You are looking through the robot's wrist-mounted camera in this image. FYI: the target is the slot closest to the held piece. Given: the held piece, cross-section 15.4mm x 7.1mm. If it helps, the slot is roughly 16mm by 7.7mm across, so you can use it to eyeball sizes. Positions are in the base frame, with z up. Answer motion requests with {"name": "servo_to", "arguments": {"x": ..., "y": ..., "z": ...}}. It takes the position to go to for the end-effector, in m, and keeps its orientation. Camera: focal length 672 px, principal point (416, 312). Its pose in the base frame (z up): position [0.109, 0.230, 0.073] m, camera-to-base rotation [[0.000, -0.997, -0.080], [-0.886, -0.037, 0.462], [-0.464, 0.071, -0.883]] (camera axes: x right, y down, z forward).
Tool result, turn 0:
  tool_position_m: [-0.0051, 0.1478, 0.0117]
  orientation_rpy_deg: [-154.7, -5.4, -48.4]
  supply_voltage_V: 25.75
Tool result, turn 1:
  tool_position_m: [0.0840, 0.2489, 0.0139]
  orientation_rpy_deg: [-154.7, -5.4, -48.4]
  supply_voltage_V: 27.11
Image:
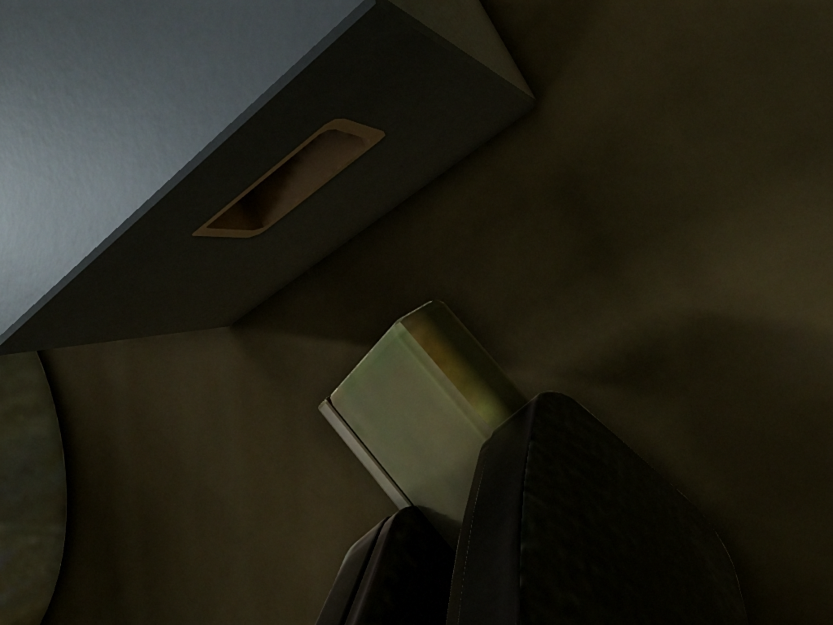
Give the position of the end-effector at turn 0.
[-0.0051, 0.1478, 0.0117]

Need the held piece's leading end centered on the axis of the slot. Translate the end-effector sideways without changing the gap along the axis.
{"name": "servo_to", "arguments": {"x": 0.0848, "y": 0.2475, "z": 0.0173}}

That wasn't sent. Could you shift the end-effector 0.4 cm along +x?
{"name": "servo_to", "arguments": {"x": 0.0880, "y": 0.2489, "z": 0.0139}}

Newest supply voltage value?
27.11 V
